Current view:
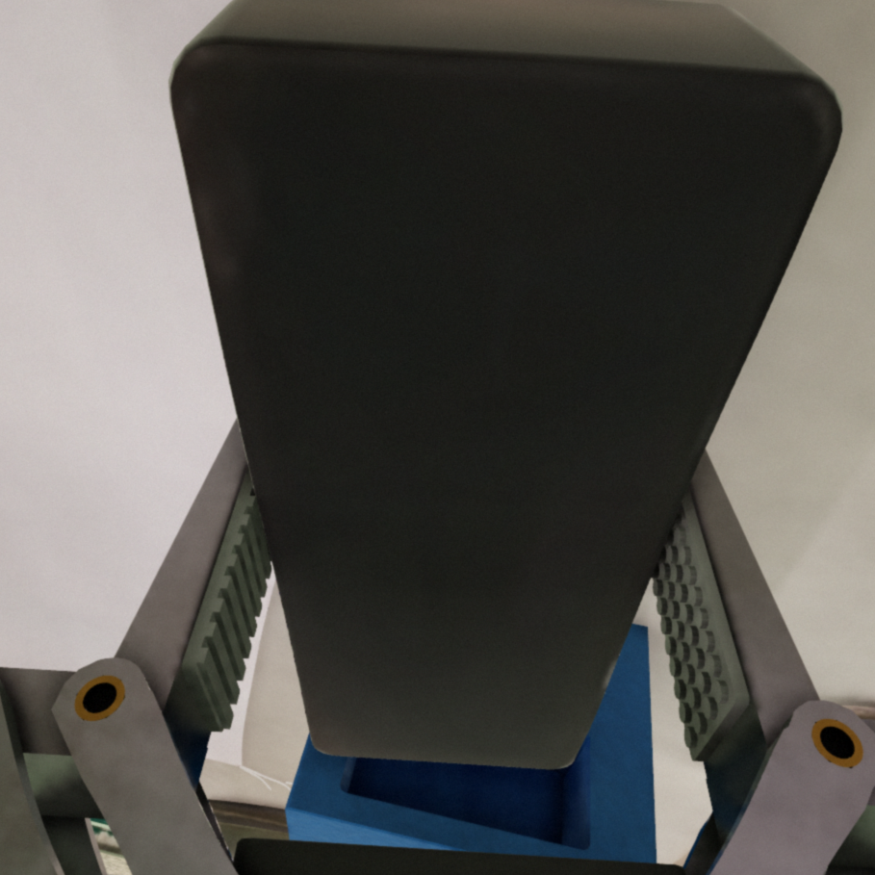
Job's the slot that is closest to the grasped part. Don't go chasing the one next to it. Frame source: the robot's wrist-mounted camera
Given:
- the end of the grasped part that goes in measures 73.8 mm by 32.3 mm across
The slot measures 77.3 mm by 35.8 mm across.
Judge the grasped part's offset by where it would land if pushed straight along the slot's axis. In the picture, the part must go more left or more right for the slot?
More right

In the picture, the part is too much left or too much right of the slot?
Too much left

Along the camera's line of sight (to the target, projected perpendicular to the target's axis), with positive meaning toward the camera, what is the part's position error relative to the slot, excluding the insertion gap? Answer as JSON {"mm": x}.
{"mm": -1}

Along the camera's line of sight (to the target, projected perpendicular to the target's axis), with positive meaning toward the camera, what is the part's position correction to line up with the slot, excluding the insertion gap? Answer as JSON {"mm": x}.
{"mm": 1}

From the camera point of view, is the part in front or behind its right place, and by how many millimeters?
Behind, 1 mm

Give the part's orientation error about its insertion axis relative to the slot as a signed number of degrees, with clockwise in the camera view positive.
-8°

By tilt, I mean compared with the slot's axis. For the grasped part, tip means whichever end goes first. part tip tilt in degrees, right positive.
4

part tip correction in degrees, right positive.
-4
